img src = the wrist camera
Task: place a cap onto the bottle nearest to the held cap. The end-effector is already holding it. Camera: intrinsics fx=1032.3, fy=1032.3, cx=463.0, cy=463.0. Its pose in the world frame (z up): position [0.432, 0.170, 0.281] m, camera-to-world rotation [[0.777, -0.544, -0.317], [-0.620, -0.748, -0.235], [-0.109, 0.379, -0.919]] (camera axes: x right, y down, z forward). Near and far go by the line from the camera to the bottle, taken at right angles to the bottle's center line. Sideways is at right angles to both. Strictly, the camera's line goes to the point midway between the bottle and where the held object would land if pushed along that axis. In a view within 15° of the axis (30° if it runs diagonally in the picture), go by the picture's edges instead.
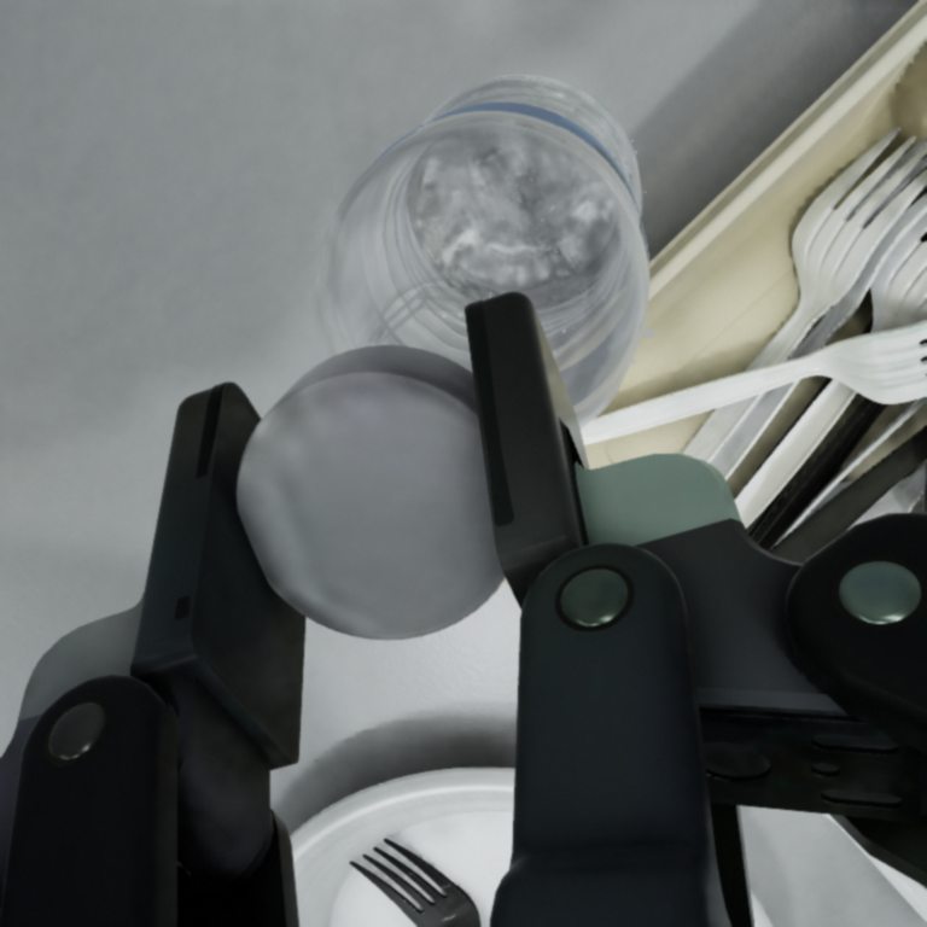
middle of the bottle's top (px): (446, 382)
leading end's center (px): (394, 473)
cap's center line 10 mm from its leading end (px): (380, 506)
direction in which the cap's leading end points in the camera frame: [0.08, -0.32, 0.94]
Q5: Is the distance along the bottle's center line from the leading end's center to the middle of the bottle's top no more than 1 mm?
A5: no
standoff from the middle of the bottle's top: 31.3 mm
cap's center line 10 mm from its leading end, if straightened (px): (378, 511)
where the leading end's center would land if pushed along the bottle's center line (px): (433, 386)
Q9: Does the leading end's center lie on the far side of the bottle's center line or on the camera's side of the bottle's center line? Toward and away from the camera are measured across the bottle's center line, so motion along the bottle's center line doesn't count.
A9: far side
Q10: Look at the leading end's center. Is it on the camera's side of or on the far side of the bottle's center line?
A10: far side
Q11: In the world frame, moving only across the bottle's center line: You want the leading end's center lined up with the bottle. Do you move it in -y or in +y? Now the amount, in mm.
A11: 0.7 mm -y
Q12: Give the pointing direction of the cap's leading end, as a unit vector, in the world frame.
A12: [-0.06, -0.03, -1.00]
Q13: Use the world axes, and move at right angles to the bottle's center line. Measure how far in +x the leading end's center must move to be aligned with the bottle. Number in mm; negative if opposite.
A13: 1.9
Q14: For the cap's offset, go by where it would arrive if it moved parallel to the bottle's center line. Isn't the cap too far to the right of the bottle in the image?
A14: No
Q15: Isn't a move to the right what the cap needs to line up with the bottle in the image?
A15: Yes
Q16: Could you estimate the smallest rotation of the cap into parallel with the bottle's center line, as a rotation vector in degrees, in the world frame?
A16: [2, -3, 0]
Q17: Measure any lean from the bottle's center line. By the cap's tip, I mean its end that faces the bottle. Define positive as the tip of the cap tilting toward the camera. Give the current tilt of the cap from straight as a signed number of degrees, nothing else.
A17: -4
